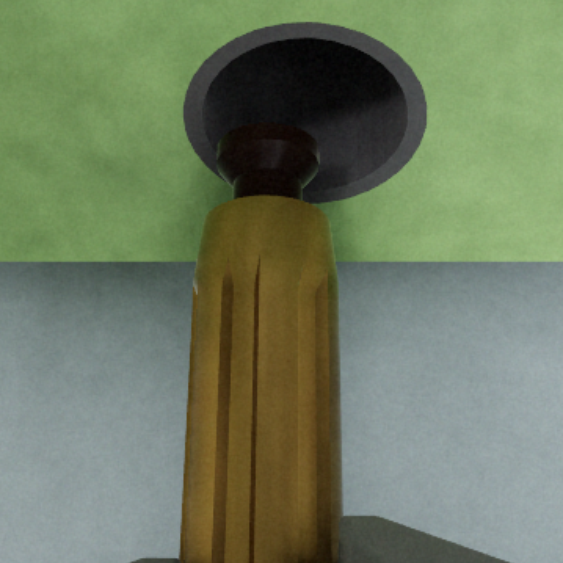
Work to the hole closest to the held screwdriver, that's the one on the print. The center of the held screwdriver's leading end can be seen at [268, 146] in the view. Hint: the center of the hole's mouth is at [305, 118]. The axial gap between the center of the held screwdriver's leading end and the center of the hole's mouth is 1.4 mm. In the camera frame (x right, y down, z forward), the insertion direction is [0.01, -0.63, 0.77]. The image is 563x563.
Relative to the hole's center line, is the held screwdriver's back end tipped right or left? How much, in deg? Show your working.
Leading end at [268, 146]
30 mm back along its center line: [261, 544]
If it were straight, that would be at [255, 490]
The difference has a component of 6.3 px right
At about 16.03 px/mm, that's 6.3 / 16.03 = 0.4 mm
Its back end leans asin(0.4 / 30) = 1° that way, so its leading end points left
Final answer: Right, 1°

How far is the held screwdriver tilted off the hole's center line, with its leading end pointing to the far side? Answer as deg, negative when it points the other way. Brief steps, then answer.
If it were straight, the held screwdriver would be seen about 43° from end-on
It's seen about 59° from end-on
Its back end leans 59 - 43 = 16° to the far side, so its leading end points to the near side
Final answer: -16

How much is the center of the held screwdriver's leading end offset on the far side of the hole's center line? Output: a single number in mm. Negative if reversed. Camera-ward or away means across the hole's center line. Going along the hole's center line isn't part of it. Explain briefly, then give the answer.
Leading end at [268, 146], hole at [305, 118]
Gap along the axis ≈ 1.4 mm
Pushed straight in, it lands at [268, 134]
Its miss has a component of 17.2 px to the far side
Scale that way ≈ 9.37 px/mm
Offset = 17.2 / 9.37 = 1.8 mm
Final answer: +1.8
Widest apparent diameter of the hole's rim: 206 px
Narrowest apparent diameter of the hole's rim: 152 px
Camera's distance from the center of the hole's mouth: 9.9 cm
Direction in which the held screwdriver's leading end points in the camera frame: [0.01, -0.82, 0.58]
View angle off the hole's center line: 42°
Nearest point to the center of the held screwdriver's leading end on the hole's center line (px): [304, 130]
